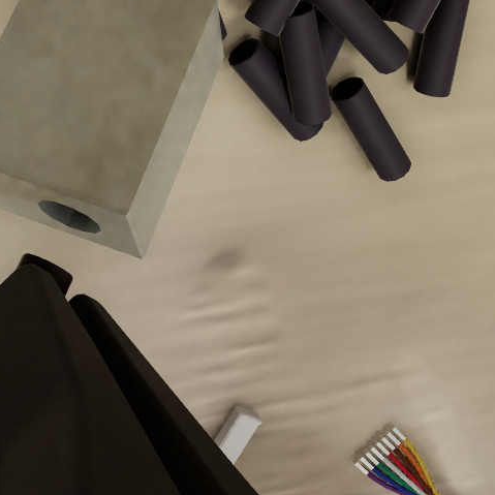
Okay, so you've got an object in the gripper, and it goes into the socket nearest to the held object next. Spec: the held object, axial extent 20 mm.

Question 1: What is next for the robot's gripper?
Swing the object's tail end 4° toward the viewer, pivoting on its leading end. Shift the object 4.6 mm away from the viewer. Then push it straight in.
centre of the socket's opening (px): [69, 216]
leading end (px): [48, 265]
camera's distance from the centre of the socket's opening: 13.8 cm
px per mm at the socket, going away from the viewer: 2.1
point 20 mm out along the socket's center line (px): [2, 369]
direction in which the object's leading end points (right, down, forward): [0.42, -0.83, 0.36]
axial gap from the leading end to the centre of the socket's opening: 7.6 mm
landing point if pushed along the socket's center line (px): [73, 207]
